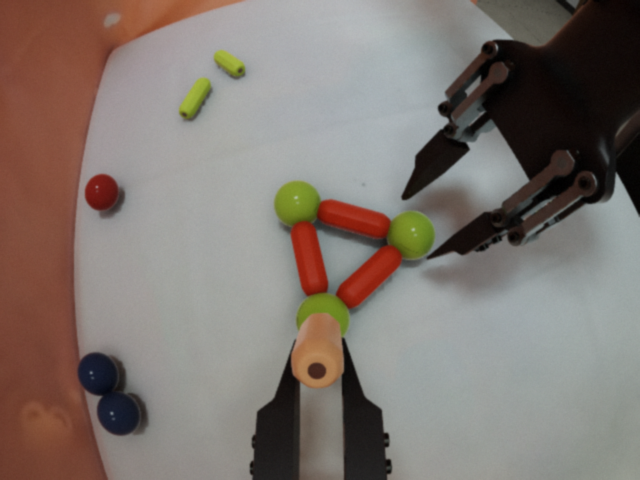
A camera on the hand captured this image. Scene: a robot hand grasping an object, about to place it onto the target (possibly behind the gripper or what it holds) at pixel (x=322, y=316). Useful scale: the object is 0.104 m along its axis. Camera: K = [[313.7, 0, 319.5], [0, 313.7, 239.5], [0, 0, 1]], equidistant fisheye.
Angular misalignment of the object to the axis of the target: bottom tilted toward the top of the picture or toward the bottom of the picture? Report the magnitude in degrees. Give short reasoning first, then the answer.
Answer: Bottom at (322, 315)
50 mm back along its center line: (319, 344)
If it were straight, that would be at (318, 299)
The difference has a component of 43.9 px toward the bottom of the picture
At about 2.46 px/mm, that's 43.9 / 2.46 = 17.8 mm
Its rear end leans asin(17.8 / 50) = 21° that way, so its bottom points toward the top of the picture
=> 21 deg up

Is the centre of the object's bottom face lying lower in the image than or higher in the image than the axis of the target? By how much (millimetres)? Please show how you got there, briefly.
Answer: Bottom at (322, 315), target at (322, 316)
Gap along the axis ≈ 8.2 mm
Pushed straight on, it lands at (322, 316)
Its miss has a component of 0.3 px toward the bottom of the picture
Scale that way ≈ 1.69 px/mm
Offset = 0.3 / 1.69 = 0.2 mm
=> 0.2 mm lower

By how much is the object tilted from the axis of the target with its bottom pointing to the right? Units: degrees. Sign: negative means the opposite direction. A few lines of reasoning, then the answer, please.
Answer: Bottom at (322, 315)
50 mm back along its center line: (319, 344)
If it were straight, that would be at (318, 299)
The difference has a component of 0.3 px to the right
At about 2.5 px/mm, that's 0.3 / 2.5 = 0.1 mm
Its rear end leans asin(0.1 / 50) = 0° that way
=> 0
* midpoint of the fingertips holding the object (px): (319, 338)
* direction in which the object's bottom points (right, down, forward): [0.03, 0.00, 1.00]
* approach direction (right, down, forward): [0.04, 0.35, 0.93]
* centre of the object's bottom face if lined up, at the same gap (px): (321, 314)
